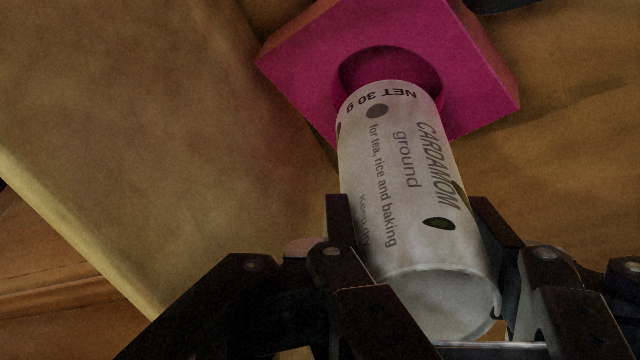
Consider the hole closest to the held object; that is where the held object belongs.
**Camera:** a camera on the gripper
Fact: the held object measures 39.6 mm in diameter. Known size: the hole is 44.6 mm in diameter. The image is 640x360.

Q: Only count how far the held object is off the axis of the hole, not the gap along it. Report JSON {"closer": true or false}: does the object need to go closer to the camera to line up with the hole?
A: {"closer": true}

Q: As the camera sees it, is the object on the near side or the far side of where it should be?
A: the far side

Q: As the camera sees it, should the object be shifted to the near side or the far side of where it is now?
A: the near side

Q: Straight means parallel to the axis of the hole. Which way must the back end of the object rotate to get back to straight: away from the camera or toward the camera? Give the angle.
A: Away from the camera, 5°

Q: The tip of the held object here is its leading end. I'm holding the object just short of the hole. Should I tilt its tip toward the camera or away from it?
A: Toward the camera.

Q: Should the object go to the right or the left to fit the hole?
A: It should go to the left.

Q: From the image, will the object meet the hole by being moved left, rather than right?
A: Yes

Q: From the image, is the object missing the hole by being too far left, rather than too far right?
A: No

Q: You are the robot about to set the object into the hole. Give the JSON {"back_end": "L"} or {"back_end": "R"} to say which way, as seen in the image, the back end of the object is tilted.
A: {"back_end": "R"}
